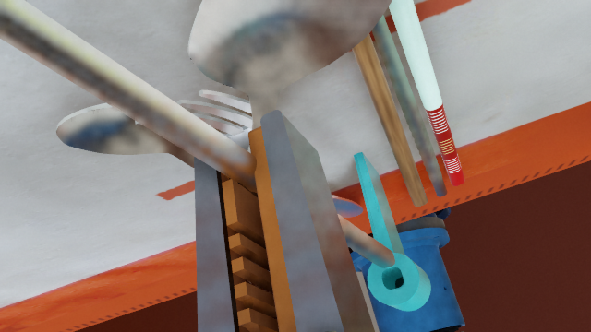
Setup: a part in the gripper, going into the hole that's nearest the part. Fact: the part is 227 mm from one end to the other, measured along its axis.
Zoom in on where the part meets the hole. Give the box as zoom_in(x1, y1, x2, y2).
zoom_in(330, 210, 430, 310)
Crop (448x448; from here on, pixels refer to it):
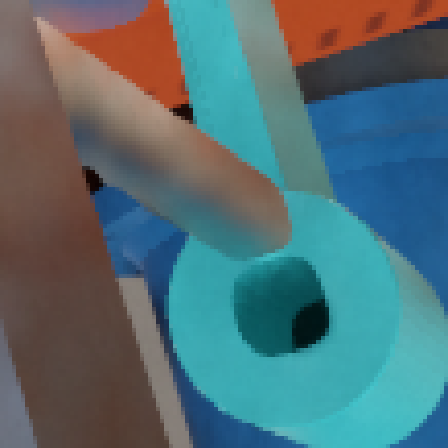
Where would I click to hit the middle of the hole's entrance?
(280, 306)
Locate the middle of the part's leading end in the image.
(255, 222)
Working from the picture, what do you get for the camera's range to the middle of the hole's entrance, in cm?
20.0 cm
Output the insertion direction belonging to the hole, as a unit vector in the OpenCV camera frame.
[0.35, 0.30, 0.89]
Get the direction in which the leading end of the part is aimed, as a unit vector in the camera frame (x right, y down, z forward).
[0.39, 0.31, 0.87]
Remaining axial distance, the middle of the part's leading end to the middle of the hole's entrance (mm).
Unclear from nearly end-on: roughly 5 to 26 mm. A look from the side would help.
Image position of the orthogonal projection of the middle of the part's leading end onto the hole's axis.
(220, 269)
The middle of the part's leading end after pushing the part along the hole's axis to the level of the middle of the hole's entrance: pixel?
(312, 263)
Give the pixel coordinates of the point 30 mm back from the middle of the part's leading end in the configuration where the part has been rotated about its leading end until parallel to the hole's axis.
(151, 146)
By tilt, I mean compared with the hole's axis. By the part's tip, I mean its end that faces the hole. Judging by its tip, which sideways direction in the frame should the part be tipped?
Left
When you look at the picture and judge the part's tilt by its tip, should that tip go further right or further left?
The tip should go further left.
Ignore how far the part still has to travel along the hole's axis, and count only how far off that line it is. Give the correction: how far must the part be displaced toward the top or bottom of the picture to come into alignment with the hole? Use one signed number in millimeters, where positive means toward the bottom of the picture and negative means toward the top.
+3.1 mm
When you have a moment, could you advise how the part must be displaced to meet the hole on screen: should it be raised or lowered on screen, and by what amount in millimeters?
Lowered, 3.1 mm
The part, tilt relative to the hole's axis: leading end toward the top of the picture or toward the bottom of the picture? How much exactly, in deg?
down, 1°
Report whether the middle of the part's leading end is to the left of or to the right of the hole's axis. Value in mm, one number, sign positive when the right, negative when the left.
2.7
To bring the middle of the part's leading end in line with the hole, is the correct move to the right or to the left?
left
